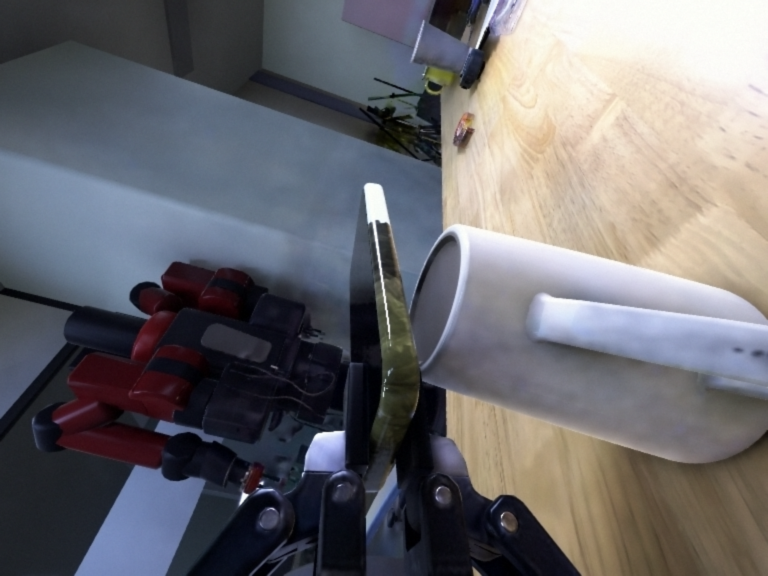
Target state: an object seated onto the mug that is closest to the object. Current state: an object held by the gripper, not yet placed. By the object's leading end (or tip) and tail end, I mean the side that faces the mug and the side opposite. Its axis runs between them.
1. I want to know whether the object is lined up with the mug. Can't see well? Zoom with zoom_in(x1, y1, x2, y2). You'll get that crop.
zoom_in(120, 30, 590, 500)
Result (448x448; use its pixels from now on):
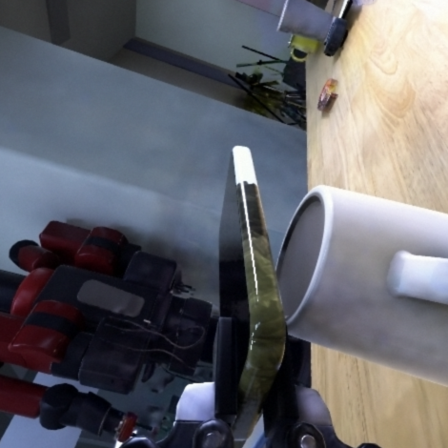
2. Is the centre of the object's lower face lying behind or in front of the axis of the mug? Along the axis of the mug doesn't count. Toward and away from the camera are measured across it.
Behind
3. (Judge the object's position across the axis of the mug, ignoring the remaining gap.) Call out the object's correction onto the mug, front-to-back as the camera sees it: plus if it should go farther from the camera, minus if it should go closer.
-24.1 mm
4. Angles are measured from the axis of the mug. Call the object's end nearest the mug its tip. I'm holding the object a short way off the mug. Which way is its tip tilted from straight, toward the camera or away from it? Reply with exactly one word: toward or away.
away
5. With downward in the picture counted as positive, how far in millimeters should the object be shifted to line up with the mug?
-9.1 mm
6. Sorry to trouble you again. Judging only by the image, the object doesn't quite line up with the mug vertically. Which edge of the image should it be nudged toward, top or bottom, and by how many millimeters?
Top, 9.1 mm
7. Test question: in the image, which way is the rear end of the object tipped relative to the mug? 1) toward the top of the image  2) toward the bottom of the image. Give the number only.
2
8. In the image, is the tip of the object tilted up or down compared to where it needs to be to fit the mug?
up
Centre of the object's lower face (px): [251, 263]
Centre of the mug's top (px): [294, 256]
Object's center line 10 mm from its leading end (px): [232, 262]
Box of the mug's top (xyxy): [270, 184, 328, 330]
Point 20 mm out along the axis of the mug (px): [253, 244]
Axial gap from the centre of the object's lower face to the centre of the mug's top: 14.9 mm
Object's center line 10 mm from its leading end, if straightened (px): [232, 258]
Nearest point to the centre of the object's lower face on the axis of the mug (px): [264, 248]
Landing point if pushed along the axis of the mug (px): [277, 271]
